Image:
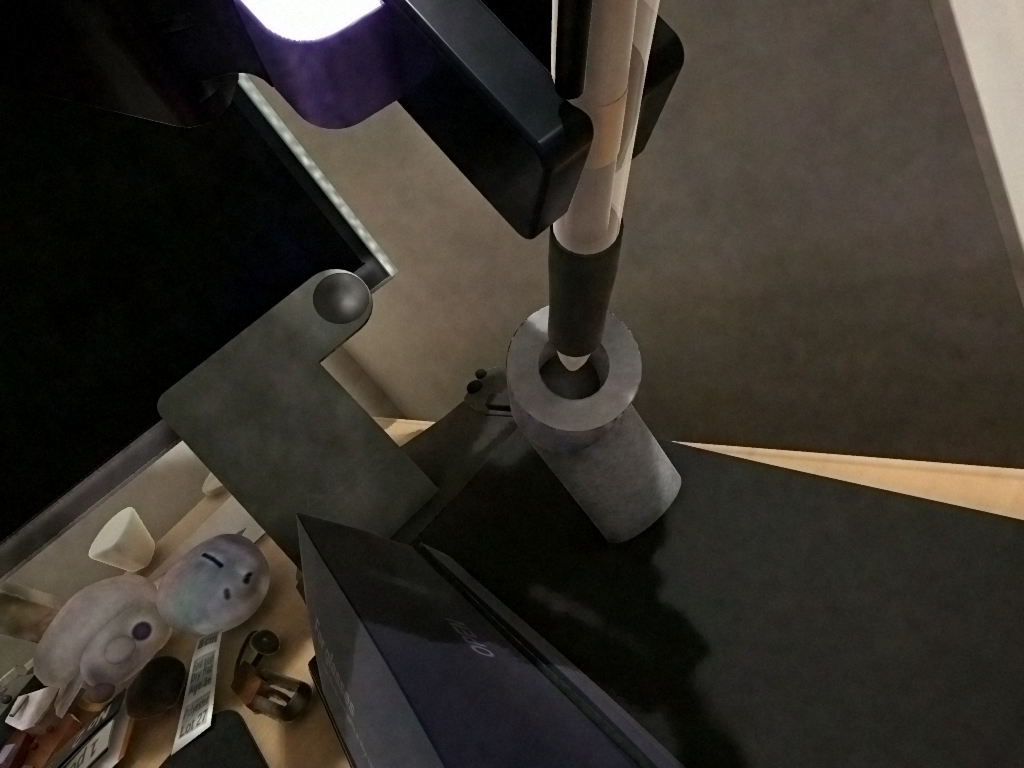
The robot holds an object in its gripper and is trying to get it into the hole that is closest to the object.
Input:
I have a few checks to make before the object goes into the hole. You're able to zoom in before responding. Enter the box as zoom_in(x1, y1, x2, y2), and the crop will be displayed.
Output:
zoom_in(510, 300, 650, 440)
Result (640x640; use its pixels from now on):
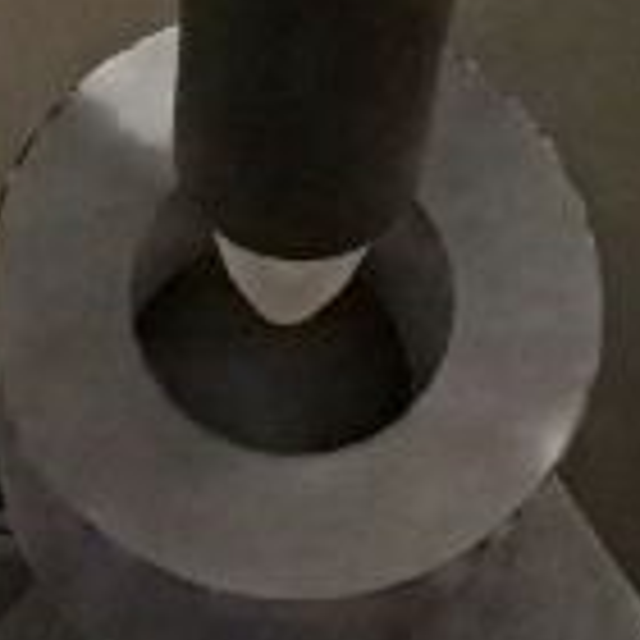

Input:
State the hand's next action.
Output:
Swing the object's tail end 4 degrees right and 6 degrees to the near side, pivoting on its leading end. Then guide it straight in.

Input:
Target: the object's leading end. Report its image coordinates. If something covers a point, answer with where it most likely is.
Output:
(286, 290)

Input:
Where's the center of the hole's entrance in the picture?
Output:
(291, 296)

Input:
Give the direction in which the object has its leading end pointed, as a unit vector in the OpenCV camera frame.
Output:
[0.06, 0.33, 0.94]

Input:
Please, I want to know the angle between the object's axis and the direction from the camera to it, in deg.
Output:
21

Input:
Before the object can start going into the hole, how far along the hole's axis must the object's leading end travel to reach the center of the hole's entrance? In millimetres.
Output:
2 mm

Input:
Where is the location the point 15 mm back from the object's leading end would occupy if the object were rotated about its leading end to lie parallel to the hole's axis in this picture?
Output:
(311, 205)

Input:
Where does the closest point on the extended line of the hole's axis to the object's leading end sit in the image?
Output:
(295, 285)

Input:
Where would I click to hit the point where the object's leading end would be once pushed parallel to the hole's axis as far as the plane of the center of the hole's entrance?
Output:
(283, 302)
